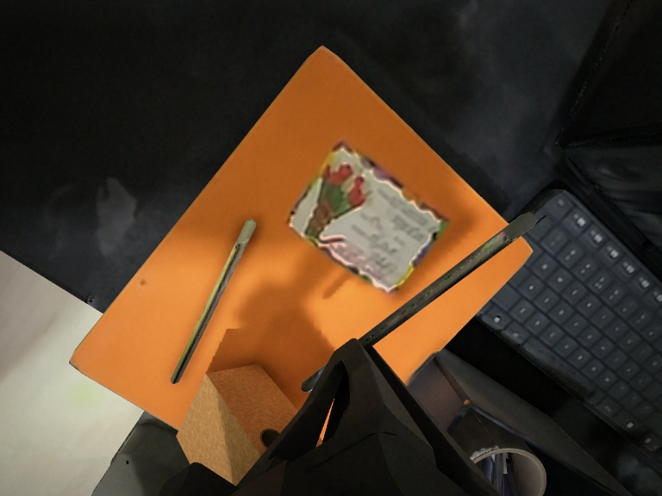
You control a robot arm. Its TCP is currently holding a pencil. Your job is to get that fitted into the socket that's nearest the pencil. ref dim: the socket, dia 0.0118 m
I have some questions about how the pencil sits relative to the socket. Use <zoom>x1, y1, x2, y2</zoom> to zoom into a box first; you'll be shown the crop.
<zoom>230, 340, 350, 460</zoom>
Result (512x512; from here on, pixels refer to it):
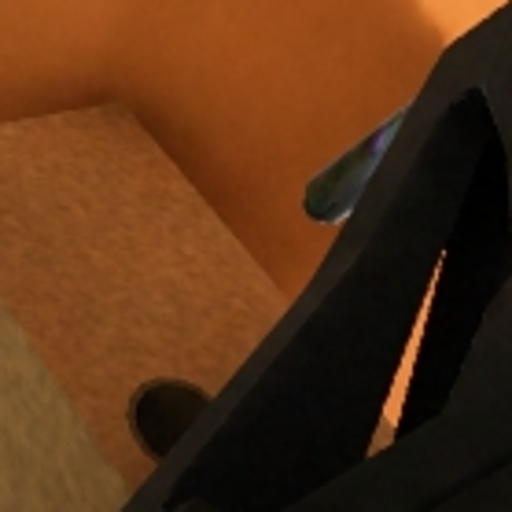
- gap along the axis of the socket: 31 mm
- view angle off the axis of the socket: 49.4°
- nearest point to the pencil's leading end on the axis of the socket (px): (288,221)

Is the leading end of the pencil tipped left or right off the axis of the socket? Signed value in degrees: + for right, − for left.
-21.3

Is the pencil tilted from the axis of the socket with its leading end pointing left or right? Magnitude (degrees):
left, 21.3°
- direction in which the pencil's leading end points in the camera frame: [-0.72, 0.64, 0.27]
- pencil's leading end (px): (312,208)
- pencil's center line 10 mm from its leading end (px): (370,165)
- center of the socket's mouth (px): (181,425)
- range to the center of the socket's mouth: 19.5 cm
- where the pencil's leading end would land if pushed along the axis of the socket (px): (206,407)

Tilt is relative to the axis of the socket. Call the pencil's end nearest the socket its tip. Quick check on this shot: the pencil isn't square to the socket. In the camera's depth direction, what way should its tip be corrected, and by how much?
Toward the camera, 5.5°

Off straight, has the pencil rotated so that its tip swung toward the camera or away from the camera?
Away from the camera

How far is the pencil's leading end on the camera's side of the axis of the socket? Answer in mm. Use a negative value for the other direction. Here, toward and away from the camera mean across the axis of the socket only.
-5

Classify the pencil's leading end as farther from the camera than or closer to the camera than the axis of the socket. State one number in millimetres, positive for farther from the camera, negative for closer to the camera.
5
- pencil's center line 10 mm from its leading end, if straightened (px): (348,141)
